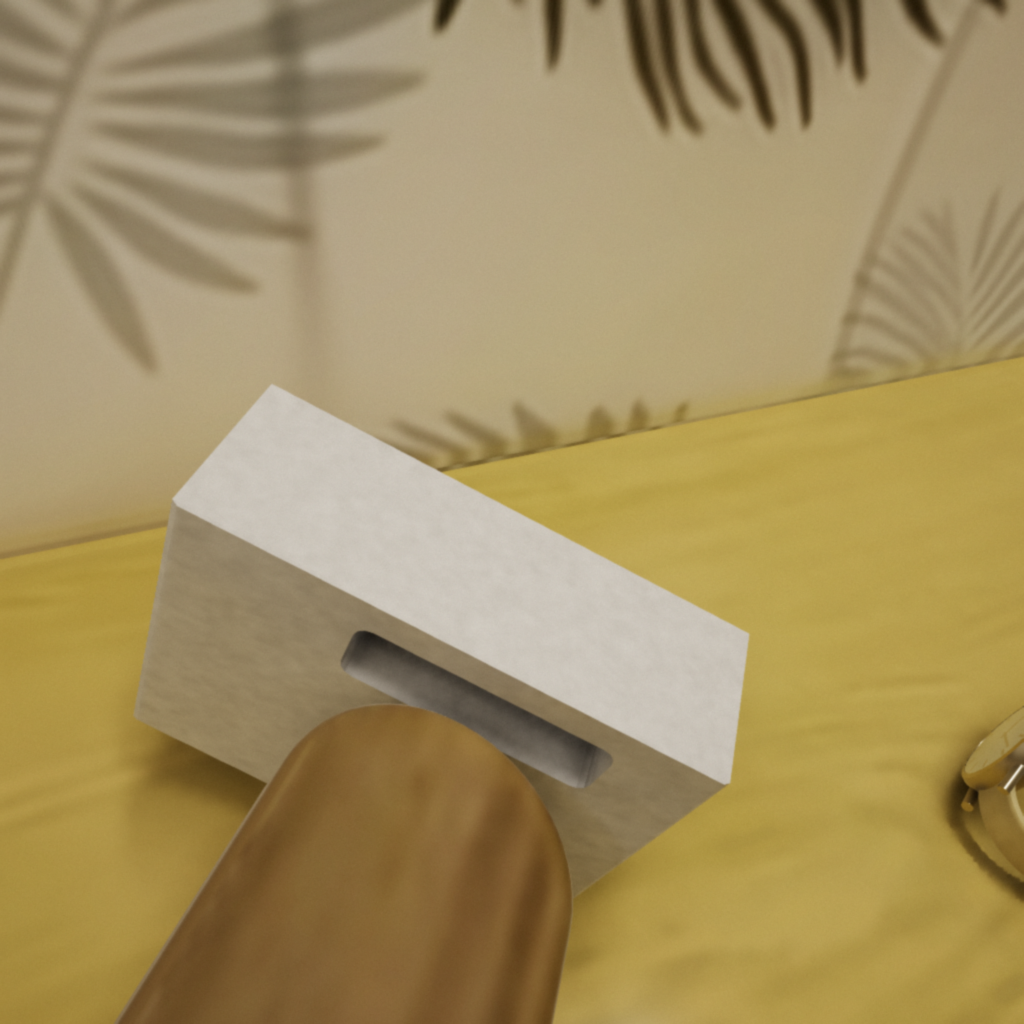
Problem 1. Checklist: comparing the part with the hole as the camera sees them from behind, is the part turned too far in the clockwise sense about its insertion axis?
Yes

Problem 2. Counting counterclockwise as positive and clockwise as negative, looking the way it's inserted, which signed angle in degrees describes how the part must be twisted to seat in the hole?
6°

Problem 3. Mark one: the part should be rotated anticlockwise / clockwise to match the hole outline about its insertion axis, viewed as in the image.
anticlockwise

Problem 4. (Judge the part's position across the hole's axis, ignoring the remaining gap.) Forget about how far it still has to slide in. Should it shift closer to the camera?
Yes

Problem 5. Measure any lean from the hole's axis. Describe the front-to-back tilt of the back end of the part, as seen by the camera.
Leaning toward the camera

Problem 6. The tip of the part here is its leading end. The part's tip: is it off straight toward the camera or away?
Away, by 14°.
